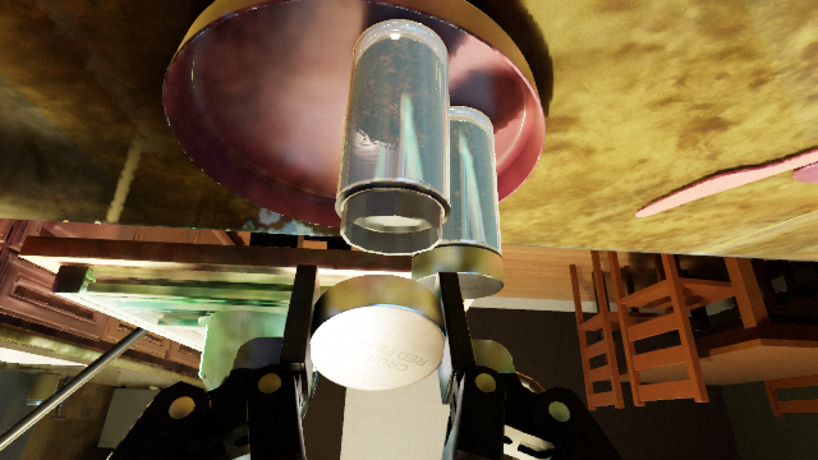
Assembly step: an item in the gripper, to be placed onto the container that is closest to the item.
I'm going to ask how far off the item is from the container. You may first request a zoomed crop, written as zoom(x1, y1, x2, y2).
zoom(280, 180, 520, 420)
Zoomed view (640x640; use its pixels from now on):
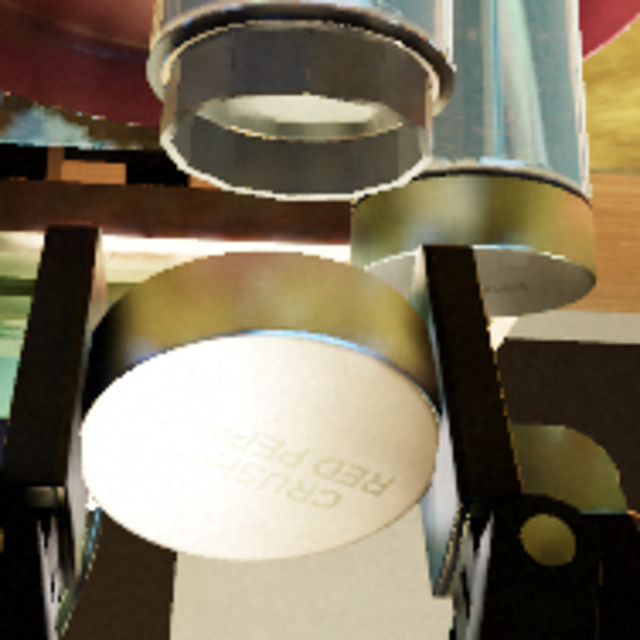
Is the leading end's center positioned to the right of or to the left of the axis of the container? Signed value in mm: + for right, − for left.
-3.1
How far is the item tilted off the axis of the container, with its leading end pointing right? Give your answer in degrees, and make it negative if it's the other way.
-3
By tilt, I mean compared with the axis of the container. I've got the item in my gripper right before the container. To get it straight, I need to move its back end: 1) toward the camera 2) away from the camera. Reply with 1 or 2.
2
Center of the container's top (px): [298, 150]
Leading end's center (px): [261, 374]
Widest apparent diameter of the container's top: 272 px
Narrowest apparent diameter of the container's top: 111 px
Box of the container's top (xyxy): [160, 89, 432, 200]
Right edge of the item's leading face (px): [434, 375]
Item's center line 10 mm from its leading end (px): [261, 441]
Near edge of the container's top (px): [303, 89]
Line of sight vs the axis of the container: 66°
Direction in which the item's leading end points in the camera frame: [-0.06, -0.61, 0.79]
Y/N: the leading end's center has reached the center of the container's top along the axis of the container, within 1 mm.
No
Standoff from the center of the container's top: 31.4 mm
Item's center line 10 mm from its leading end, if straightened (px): [256, 457]
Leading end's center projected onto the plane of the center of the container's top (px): [275, 144]
